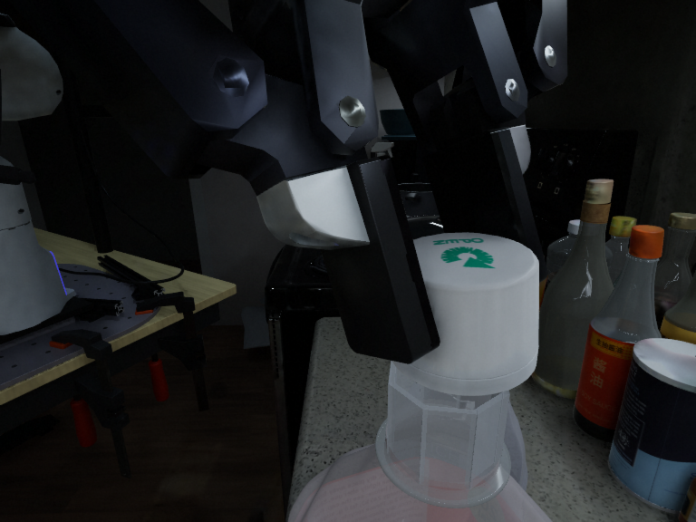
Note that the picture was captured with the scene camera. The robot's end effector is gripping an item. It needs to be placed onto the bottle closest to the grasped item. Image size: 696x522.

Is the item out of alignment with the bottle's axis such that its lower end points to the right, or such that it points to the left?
Right
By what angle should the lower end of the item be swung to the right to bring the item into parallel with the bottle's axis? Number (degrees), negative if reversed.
-3
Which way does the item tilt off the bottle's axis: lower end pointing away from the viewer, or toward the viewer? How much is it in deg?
5° away
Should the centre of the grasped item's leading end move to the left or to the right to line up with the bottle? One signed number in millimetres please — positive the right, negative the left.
-2.4
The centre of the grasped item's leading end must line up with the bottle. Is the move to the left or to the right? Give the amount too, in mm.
2.4 mm left
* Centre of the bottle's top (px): [446, 374]
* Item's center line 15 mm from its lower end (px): [459, 290]
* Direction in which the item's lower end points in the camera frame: [0.10, 0.92, 0.39]
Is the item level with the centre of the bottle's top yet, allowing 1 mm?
No
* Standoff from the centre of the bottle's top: 5.6 mm
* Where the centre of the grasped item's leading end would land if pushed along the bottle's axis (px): [457, 368]
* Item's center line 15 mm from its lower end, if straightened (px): [464, 288]
